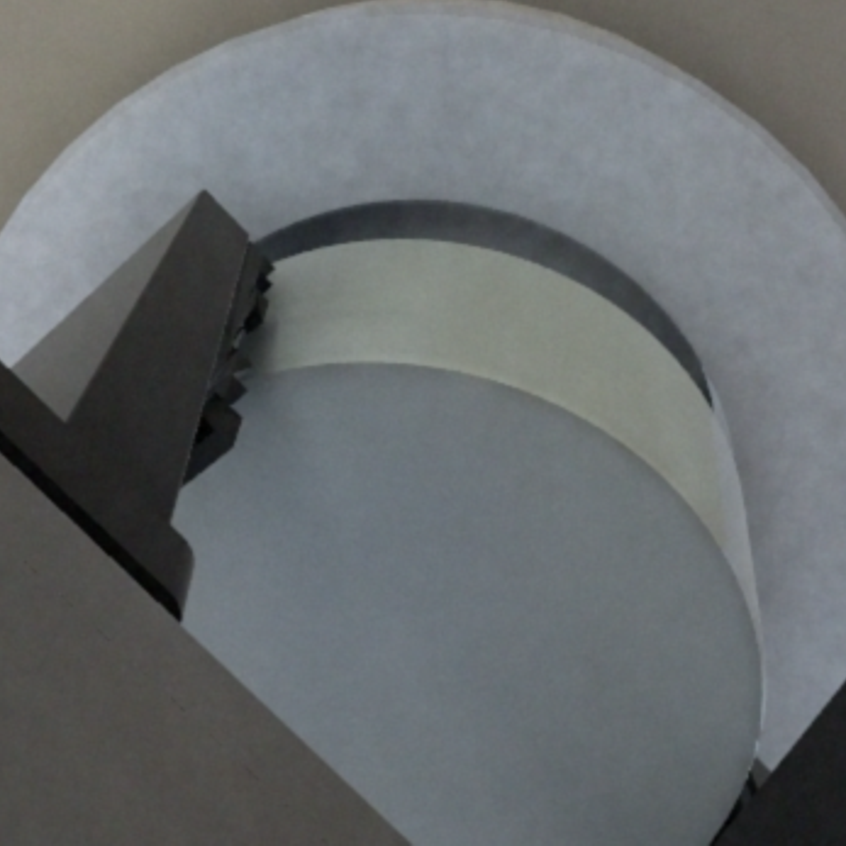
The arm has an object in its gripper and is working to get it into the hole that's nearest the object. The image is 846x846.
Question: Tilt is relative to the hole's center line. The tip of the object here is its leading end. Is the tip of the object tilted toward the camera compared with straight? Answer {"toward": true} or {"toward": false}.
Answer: {"toward": true}

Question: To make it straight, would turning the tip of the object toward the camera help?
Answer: No
